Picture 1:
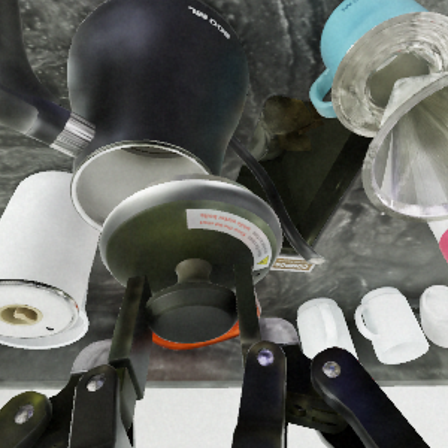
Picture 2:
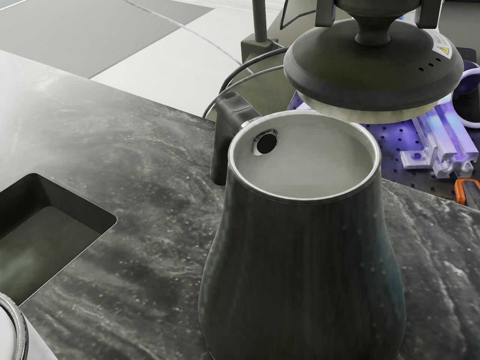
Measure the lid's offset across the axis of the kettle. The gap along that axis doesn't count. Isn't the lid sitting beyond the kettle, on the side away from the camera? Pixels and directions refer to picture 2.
Yes
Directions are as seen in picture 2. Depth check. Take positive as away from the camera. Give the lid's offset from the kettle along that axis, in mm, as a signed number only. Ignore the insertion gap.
+10.3
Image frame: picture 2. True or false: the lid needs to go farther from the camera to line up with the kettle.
False
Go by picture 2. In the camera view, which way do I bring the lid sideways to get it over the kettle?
To the left
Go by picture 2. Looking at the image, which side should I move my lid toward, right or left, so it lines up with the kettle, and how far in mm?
Left, 29.4 mm
